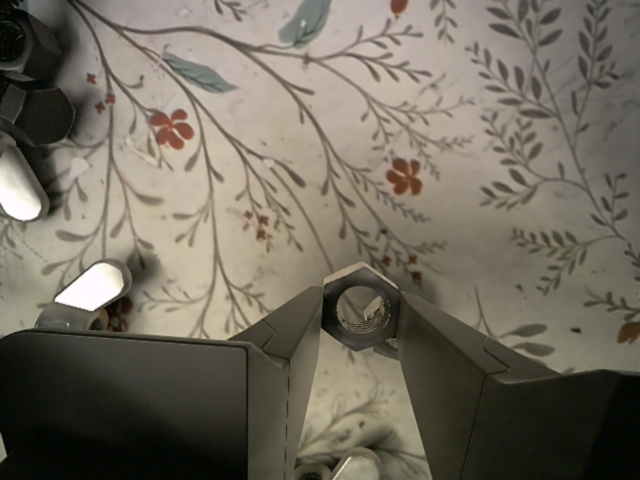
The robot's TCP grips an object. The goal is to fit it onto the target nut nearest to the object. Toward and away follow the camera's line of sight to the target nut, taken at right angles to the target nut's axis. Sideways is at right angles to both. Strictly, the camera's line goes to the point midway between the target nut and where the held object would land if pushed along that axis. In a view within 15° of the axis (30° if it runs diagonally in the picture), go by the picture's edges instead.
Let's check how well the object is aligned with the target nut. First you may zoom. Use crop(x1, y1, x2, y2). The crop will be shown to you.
crop(190, 180, 430, 420)
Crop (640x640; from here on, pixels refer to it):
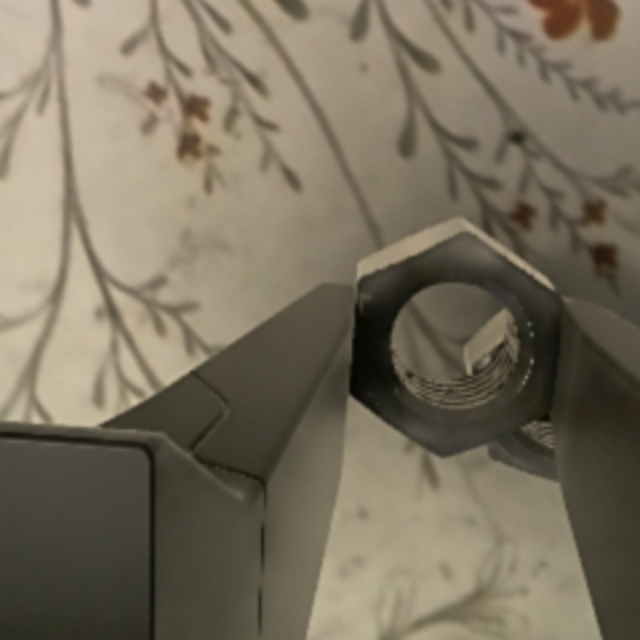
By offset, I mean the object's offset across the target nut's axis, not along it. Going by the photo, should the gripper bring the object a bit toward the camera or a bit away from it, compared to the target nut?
A bit away from the camera, 20.1 mm.
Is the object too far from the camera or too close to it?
Too close to the camera, by 20.1 mm.
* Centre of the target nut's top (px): (564, 399)
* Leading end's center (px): (446, 320)
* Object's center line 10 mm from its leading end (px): (454, 344)
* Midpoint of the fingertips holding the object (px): (441, 335)
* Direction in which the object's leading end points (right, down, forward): [0.02, -0.10, 0.99]
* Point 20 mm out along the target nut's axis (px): (604, 458)
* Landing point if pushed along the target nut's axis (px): (439, 300)
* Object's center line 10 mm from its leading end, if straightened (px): (455, 342)
